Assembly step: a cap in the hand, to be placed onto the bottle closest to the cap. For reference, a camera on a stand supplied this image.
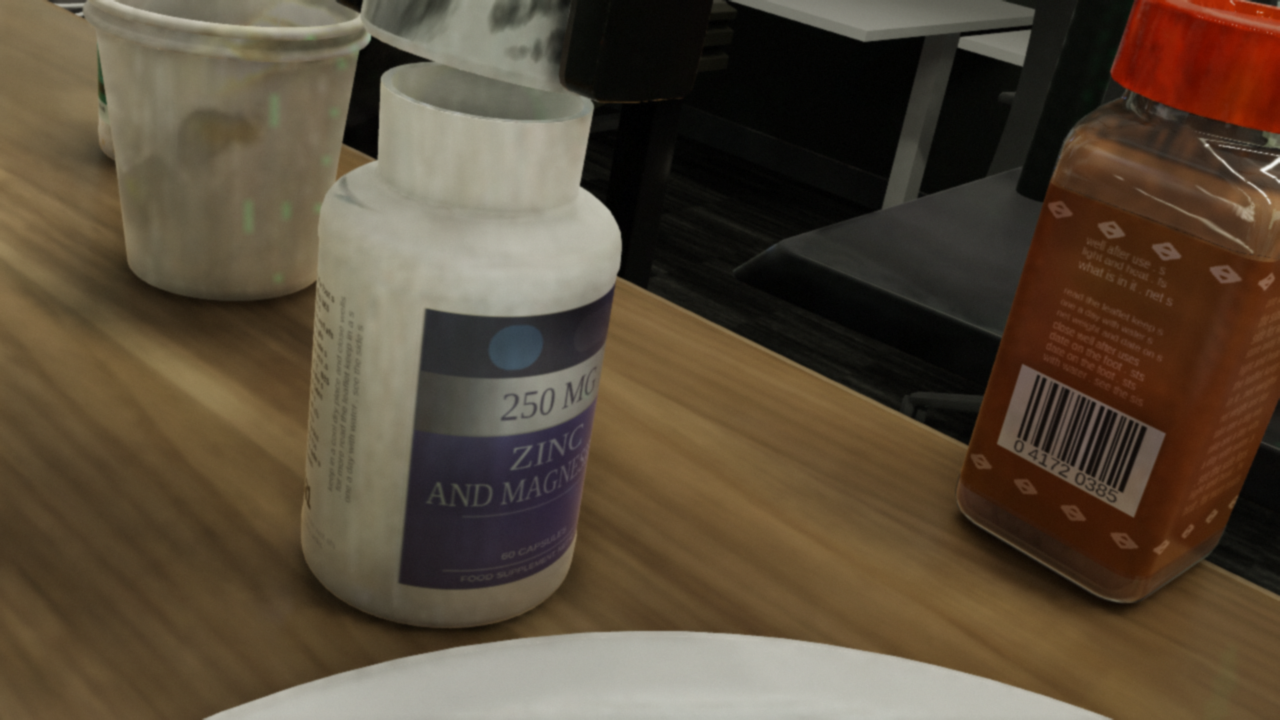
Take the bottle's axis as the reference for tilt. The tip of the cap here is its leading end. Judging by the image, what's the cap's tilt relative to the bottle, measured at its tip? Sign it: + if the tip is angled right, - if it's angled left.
-7°

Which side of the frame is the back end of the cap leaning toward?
Right

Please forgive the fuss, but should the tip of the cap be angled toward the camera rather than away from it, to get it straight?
No

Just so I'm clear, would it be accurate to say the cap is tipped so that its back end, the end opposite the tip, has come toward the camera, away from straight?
No
